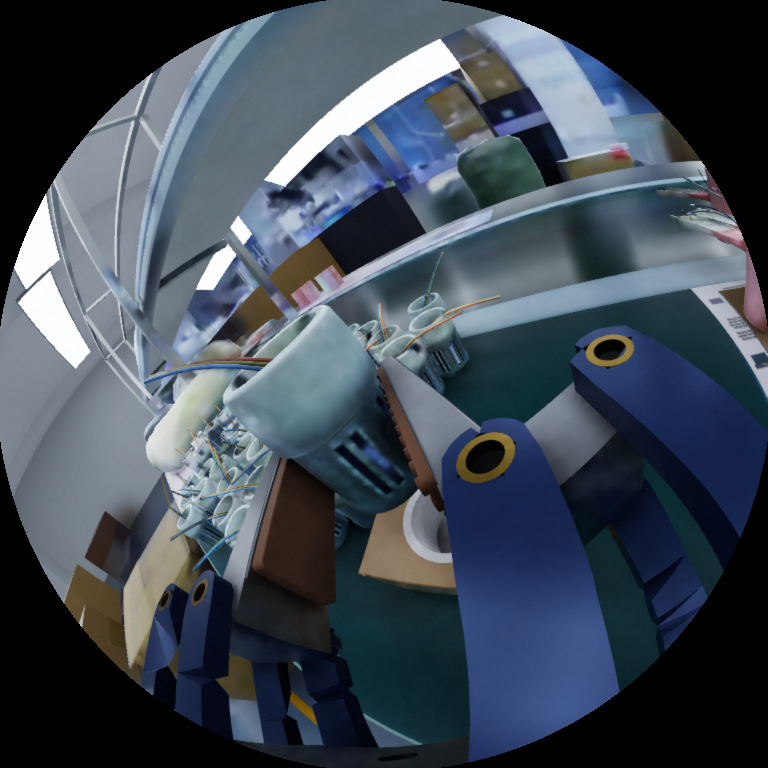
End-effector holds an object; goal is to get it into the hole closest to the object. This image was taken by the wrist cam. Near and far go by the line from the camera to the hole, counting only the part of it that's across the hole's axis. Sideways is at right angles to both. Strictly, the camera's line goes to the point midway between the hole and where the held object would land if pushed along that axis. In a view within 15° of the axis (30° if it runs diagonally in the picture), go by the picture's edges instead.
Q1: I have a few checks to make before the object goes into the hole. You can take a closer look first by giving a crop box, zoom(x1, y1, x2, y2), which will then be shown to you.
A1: zoom(120, 230, 570, 680)
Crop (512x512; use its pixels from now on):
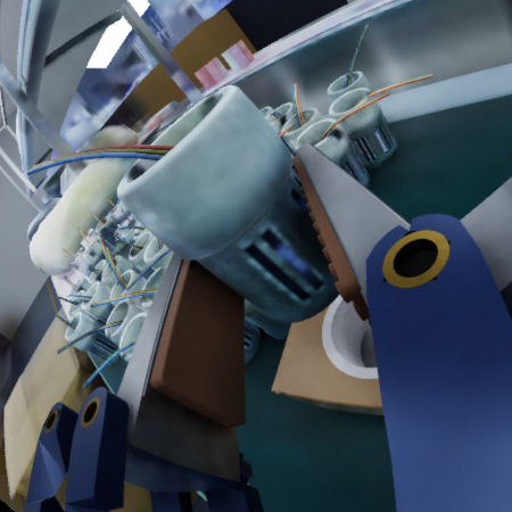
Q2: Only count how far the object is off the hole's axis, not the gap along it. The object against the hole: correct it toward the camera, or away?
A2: toward the camera
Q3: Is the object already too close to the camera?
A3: No
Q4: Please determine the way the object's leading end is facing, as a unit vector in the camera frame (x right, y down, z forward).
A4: [0.53, 0.70, 0.48]
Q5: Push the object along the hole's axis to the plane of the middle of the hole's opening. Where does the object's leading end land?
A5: x=351, y=315
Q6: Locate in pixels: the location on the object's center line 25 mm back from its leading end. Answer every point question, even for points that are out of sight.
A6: x=248, y=218
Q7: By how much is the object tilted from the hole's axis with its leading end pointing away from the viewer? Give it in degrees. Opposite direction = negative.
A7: 0
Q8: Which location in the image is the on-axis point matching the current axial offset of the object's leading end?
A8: x=330, y=274
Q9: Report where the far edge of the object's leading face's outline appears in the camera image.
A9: x=278, y=246
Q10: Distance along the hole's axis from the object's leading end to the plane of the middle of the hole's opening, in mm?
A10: 34 mm
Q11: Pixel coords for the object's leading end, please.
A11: x=302, y=271
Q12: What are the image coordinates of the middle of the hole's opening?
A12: x=375, y=319
